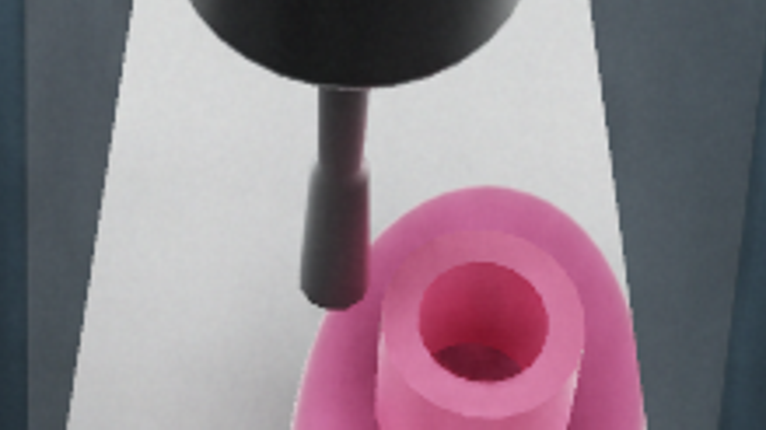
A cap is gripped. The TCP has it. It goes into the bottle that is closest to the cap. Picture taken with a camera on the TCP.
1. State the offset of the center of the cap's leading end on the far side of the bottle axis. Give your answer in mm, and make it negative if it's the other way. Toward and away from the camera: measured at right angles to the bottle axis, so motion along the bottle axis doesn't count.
+1.2
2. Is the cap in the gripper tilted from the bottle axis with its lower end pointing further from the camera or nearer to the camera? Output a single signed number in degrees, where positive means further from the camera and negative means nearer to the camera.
-1
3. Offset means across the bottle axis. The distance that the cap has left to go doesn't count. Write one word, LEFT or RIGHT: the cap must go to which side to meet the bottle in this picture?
RIGHT
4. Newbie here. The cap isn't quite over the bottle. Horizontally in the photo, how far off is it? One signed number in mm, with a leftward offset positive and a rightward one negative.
+8.3 mm
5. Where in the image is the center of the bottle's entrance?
[483, 321]
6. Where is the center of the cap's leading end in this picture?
[333, 278]
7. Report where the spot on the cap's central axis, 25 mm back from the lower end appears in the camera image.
[346, 34]
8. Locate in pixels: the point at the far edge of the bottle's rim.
[487, 261]
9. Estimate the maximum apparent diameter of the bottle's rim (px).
132 px
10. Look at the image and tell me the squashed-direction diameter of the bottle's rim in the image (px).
119 px
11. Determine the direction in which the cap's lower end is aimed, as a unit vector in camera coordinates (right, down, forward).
[0.01, 0.64, 0.77]
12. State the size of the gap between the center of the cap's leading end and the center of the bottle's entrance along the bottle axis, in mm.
0.8 mm
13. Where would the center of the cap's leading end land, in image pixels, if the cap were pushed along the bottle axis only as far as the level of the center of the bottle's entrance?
[333, 284]
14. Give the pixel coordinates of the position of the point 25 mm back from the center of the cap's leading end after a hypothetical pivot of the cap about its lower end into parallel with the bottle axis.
[343, 43]
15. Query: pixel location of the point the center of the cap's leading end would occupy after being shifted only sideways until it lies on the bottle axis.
[484, 314]
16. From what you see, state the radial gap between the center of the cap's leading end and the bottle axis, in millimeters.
8.4 mm
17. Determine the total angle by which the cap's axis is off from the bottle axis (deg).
1°
